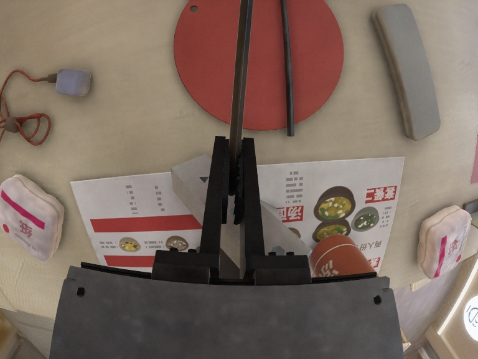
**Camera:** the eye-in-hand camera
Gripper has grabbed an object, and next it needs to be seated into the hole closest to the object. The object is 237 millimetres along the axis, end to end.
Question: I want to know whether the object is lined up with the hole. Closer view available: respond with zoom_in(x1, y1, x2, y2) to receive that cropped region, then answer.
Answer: zoom_in(180, 150, 280, 250)
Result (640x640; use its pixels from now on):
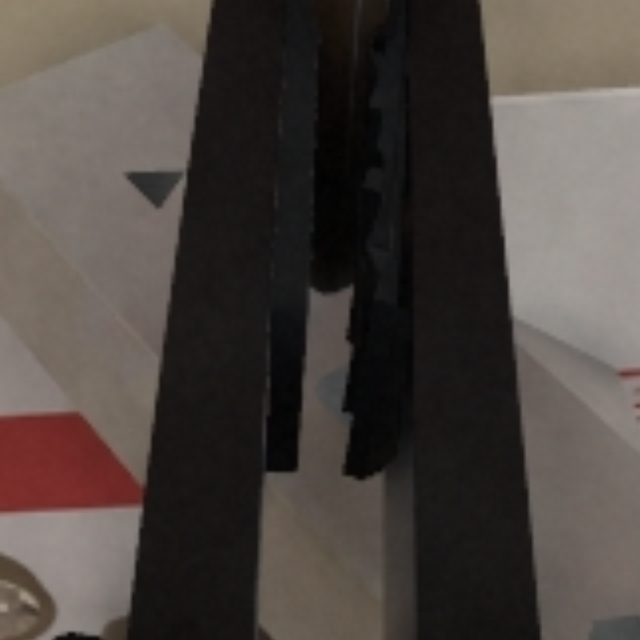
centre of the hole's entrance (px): (365, 394)
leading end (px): (329, 272)
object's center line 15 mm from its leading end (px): (338, 149)
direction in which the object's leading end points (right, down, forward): [-0.08, 0.82, 0.56]
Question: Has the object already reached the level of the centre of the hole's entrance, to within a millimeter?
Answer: no
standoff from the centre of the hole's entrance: 22 mm
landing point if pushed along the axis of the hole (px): (314, 412)
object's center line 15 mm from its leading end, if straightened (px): (340, 162)
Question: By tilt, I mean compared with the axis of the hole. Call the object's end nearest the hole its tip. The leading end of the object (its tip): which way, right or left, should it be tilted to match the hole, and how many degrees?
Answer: Left, 1.5°
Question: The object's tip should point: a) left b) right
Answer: a
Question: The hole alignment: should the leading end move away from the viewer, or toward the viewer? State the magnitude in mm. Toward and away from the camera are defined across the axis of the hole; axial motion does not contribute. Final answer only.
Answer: 4 mm away
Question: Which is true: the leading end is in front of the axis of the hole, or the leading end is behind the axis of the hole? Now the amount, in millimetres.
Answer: 4 mm in front
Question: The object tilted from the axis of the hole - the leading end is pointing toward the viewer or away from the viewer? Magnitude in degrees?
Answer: 7.5 degrees toward
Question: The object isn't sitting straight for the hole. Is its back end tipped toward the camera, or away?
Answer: Away
